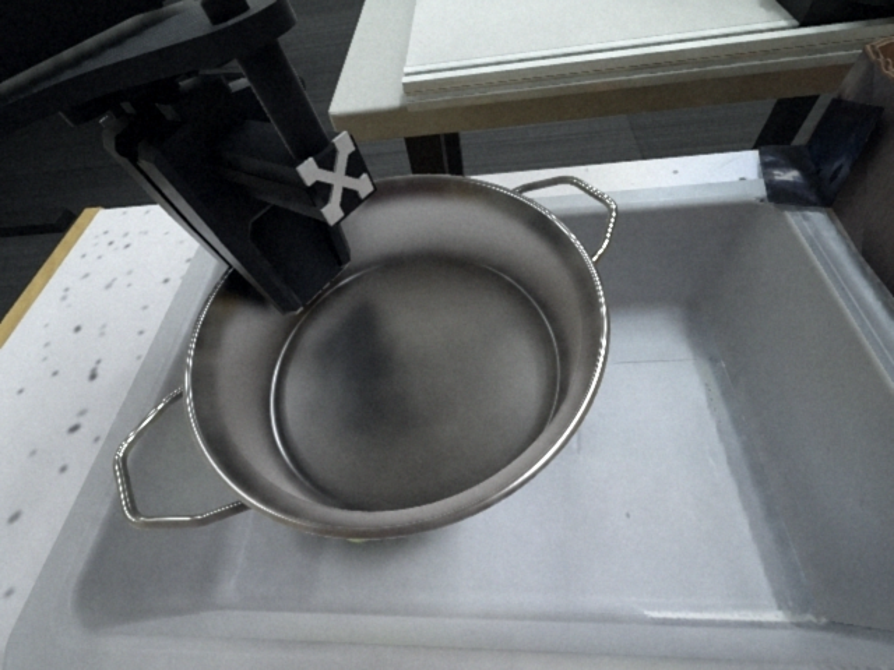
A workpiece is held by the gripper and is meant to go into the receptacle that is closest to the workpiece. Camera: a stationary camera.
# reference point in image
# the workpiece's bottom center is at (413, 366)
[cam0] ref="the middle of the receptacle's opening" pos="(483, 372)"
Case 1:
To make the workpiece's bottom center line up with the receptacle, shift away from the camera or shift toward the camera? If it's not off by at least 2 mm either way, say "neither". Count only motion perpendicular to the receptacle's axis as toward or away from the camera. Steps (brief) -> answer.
Bottom at (413, 366), receptacle at (483, 372)
Gap along the axis ≈ 29.6 mm
Pushed straight in, it lands at (429, 408)
Its miss has a component of 23.0 px toward the camera
Scale that way ≈ 2.62 px/mm
Offset = 23.0 / 2.62 = 8.8 mm
So: Away
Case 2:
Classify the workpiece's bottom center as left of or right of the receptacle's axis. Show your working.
Bottom at (413, 366), receptacle at (483, 372)
Gap along the axis ≈ 29.6 mm
Pushed straight in, it lands at (429, 408)
Its miss has a component of 61.2 px left
Scale that way ≈ 2.9 px/mm
Offset = 61.2 / 2.9 = 21.1 mm
So: Left
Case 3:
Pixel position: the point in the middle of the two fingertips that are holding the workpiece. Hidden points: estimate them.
(310, 284)
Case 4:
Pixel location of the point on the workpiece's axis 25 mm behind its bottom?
(392, 314)
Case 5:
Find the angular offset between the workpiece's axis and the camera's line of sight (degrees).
31 degrees
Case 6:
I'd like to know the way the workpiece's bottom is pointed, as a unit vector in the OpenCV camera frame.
[0.13, 0.54, 0.83]
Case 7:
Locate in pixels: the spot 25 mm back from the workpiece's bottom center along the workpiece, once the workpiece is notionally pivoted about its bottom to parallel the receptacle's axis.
(392, 314)
